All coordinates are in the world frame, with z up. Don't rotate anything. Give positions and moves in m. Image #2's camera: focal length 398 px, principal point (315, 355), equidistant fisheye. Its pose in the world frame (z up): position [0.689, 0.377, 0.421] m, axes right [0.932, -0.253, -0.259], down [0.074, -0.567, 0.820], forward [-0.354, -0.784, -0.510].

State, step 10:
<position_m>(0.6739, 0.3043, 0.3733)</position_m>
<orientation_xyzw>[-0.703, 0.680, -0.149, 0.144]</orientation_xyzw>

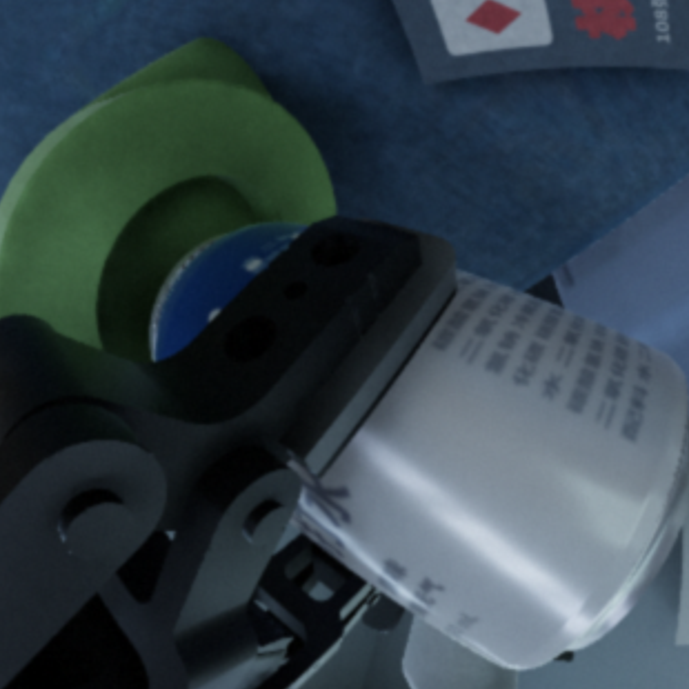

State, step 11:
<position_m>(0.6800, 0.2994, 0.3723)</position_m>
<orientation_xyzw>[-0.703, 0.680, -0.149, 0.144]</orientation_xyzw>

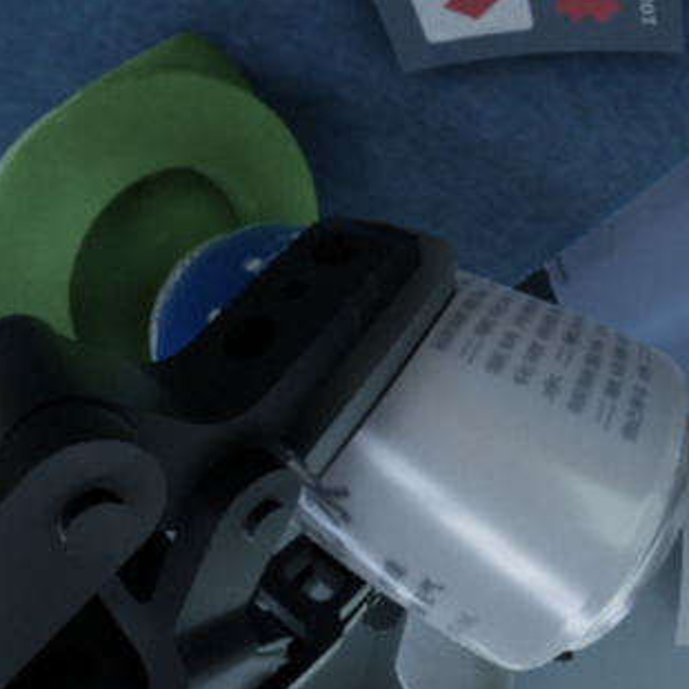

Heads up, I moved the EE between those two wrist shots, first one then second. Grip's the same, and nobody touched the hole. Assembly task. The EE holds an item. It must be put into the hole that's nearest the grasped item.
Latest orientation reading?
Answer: [-0.703, 0.680, -0.149, 0.144]
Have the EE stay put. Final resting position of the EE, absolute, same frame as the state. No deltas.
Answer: (0.6800, 0.2994, 0.3723)
